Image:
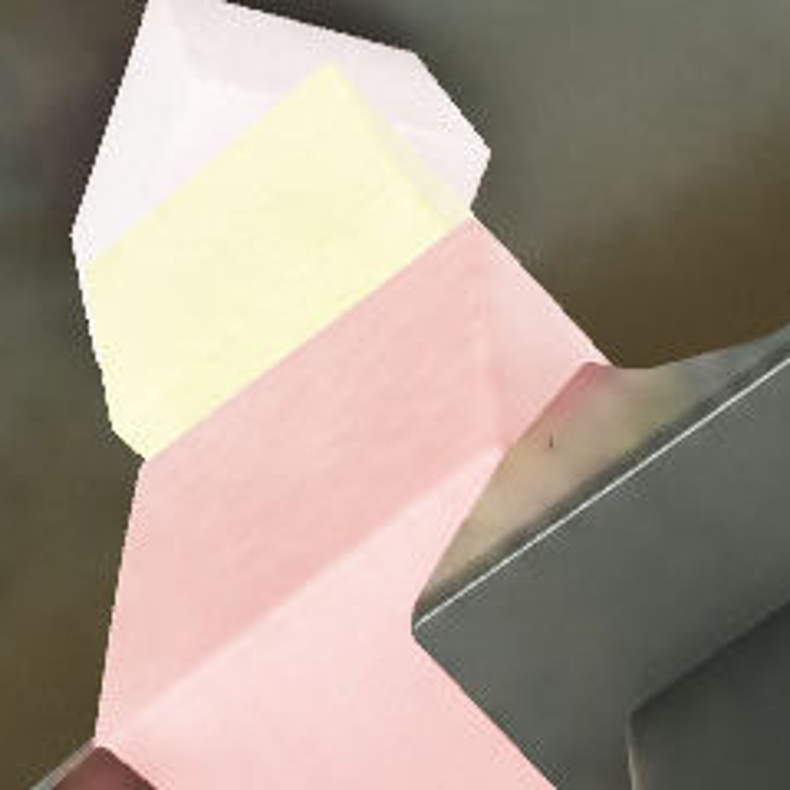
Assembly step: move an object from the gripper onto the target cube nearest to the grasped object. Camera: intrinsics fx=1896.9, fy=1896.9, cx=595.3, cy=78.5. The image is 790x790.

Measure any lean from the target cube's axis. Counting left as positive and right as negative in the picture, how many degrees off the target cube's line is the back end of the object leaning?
11.3°

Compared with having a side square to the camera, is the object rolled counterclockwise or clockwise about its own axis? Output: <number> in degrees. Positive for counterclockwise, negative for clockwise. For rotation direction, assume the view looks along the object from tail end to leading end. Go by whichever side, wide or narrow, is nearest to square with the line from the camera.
+34.6

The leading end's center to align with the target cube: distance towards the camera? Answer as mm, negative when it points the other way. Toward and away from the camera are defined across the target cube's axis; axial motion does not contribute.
-4

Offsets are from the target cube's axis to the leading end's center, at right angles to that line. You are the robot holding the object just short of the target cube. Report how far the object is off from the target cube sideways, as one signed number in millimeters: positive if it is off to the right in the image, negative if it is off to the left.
+3 mm

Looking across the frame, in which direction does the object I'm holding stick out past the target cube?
To the right.

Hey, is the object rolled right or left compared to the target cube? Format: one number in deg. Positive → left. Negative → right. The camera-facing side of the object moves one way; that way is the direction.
+1.4

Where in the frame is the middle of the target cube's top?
(375, 421)

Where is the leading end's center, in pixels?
(443, 477)

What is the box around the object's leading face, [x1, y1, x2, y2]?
[136, 205, 734, 721]

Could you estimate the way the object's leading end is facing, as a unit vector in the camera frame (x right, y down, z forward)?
[-0.12, -0.36, 0.92]

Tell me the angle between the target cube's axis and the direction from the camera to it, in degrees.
32.4 degrees

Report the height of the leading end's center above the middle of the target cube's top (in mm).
19 mm

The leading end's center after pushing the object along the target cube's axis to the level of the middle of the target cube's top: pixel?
(391, 370)

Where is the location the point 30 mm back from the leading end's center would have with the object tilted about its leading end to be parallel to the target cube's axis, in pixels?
(550, 697)
